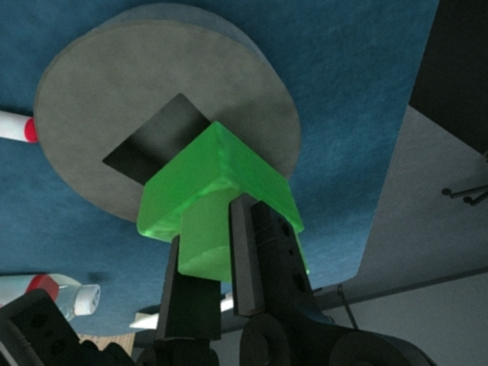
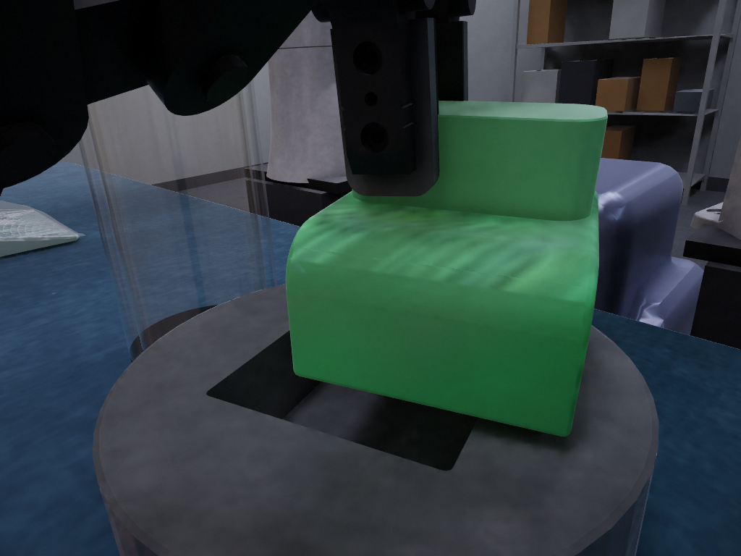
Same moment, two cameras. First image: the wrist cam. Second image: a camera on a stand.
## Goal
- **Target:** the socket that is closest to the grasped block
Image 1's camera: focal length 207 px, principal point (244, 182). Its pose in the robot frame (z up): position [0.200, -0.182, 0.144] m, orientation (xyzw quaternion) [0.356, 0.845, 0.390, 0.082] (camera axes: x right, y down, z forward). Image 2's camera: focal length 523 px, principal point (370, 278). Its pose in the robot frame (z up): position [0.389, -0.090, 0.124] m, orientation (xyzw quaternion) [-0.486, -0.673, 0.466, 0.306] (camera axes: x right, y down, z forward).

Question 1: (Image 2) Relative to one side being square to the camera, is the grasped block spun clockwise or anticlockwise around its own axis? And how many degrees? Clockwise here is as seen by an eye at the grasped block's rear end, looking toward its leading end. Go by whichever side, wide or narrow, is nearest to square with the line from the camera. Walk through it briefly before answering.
Across its leading end, its midline runs from (341, 320) to (574, 362)
Square to the camera, that would run from (334, 331) to (572, 349)
So it's rolled about 12° clockwise
So: 12° clockwise
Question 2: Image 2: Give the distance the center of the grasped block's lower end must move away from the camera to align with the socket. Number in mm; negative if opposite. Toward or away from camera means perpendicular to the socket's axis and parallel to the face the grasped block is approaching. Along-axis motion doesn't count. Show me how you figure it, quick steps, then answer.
Image 2: leading end at (449, 340), socket at (372, 363)
Image 1: leading end at (220, 181), socket at (186, 167)
Let g be the gap along the axis, d the offset away from image 2's camera, and s the offset to the right in image 2
s ≈ 21.1 mm
In image 2 it looks 5.3 mm out along the axis: 0.85 g + 0.52 d - 0.04 s = 5.3
In image 1 it looks 6.8 mm out along the axis: 0.67 g - 0.71 d + 0.22 s = 6.8
Solving: g = 5.8 mm, d = 2.4 mm
So: -2.4
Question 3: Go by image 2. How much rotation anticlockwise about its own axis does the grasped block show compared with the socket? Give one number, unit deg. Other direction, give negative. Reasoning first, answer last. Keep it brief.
Across its leading end, its midline runs from (341, 320) to (574, 362)
Matched to the socket, that would run from (346, 315) to (573, 370)
So it's rolled about 6° anticlockwise
So: 6
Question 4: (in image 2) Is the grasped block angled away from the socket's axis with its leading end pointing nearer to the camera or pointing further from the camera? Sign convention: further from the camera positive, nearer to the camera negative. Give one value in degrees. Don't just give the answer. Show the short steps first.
If it were straight, the grasped block would be seen about 61° from end-on
It's seen about 58° from end-on
Its rear end leans 61 - 58 = 3° nearer to the camera, so its leading end points further from the camera
So: 3
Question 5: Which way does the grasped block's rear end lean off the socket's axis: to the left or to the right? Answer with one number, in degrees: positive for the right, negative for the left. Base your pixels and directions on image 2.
2
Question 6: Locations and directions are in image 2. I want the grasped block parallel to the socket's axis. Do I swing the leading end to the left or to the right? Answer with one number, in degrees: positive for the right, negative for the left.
2
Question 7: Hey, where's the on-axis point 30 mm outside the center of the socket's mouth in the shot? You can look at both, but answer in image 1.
(183, 206)
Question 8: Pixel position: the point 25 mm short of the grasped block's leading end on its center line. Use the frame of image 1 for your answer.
(223, 215)
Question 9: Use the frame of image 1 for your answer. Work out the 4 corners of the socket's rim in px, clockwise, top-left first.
(100, 161), (180, 91), (258, 171), (189, 212)
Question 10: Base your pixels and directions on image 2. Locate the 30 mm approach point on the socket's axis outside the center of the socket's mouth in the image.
(368, 261)
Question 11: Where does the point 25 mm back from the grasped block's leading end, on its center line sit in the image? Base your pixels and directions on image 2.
(454, 255)
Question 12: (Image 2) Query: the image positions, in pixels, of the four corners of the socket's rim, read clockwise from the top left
(203, 394), (328, 300), (519, 336), (450, 472)
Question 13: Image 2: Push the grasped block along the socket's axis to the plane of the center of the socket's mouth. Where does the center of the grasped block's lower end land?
(448, 358)
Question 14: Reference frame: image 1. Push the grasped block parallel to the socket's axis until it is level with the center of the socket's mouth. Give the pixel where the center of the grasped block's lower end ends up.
(219, 174)
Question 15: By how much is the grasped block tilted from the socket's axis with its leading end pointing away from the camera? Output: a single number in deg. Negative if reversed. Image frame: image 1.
-3
